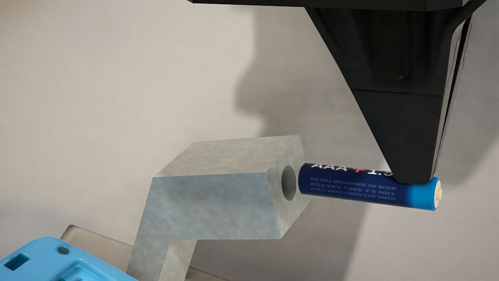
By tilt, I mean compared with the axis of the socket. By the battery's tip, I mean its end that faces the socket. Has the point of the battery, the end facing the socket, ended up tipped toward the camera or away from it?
Toward the camera
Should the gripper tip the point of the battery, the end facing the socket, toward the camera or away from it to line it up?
Away from it
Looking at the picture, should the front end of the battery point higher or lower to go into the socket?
lower
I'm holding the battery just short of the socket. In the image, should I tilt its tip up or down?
Down
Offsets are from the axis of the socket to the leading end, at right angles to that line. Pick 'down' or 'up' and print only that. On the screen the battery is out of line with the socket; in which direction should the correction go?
down
